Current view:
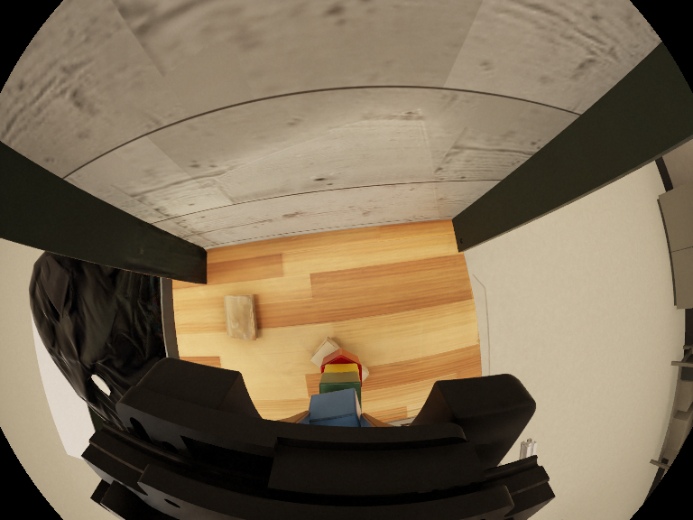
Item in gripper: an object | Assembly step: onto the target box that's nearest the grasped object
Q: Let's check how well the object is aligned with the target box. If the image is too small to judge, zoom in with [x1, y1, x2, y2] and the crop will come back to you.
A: [280, 360, 380, 460]
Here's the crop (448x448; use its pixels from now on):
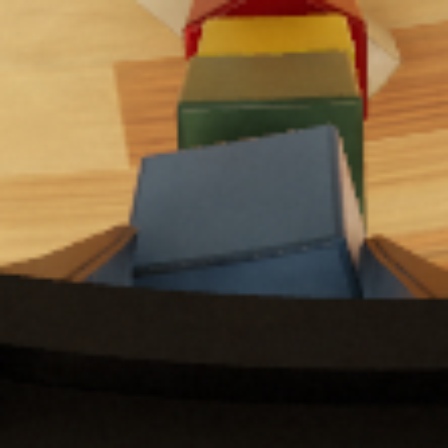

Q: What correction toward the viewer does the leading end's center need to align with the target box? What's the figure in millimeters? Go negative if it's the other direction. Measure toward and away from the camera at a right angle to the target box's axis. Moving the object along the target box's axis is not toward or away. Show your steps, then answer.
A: Leading end at (261, 219), target box at (271, 184)
Gap along the axis ≈ 13.7 mm
Pushed straight on, it lands at (261, 186)
Its miss has a component of 2.7 px away from the viewer
Scale that way ≈ 5.68 px/mm
Offset = 2.7 / 5.68 = 0.5 mm
=> 0.5

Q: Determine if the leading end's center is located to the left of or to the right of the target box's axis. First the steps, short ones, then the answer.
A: Leading end at (261, 219), target box at (271, 184)
Gap along the axis ≈ 13.7 mm
Pushed straight on, it lands at (261, 186)
Its miss has a component of 10.1 px to the left
Scale that way ≈ 6.41 px/mm
Offset = 10.1 / 6.41 = 1.6 mm
=> left

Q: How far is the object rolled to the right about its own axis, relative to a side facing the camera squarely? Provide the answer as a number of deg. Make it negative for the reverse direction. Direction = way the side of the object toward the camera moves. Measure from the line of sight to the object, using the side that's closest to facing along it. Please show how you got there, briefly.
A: Across its leading end, its midline runs from (166, 234) to (357, 202)
Square to the camera, that would run from (163, 215) to (359, 221)
So it's rolled about 14° to the left
=> -14

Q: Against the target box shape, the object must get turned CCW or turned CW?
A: CW

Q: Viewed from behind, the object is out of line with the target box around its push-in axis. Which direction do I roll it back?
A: Clockwise

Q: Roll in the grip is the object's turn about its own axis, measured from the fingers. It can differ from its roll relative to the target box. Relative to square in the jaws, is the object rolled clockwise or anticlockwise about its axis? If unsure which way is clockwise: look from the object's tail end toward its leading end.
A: anticlockwise

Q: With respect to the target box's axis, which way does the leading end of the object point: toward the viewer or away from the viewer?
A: toward

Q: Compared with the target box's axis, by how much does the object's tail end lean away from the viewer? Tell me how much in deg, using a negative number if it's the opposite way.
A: 14
